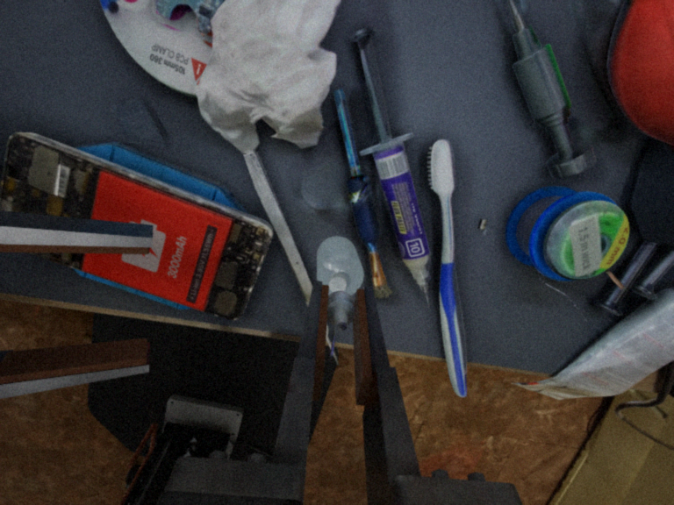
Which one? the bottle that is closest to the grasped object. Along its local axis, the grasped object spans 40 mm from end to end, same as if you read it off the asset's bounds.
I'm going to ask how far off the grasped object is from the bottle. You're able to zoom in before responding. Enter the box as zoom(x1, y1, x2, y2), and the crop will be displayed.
zoom(280, 240, 400, 360)
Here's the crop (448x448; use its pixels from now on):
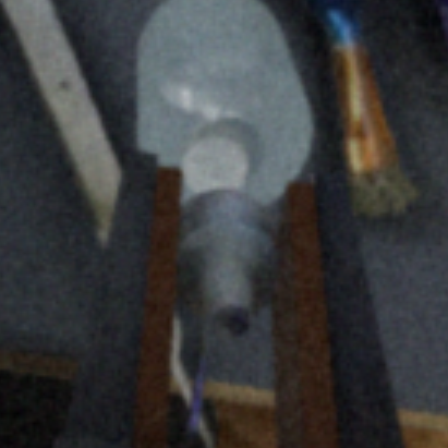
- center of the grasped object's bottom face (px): [222, 236]
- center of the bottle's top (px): [214, 168]
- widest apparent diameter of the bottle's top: 67 px
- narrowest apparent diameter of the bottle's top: 60 px
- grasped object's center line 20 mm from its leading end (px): [230, 322]
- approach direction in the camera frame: [-0.05, -0.32, 0.95]
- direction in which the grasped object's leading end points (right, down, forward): [-0.03, -0.31, 0.95]
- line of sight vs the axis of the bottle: 25 degrees
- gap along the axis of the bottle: 27 mm
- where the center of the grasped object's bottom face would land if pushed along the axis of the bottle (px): [212, 147]
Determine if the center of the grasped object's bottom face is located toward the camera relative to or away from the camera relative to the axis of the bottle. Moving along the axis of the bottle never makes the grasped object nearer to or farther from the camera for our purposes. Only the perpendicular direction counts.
toward
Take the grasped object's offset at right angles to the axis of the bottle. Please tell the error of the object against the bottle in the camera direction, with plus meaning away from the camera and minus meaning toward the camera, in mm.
-3 mm
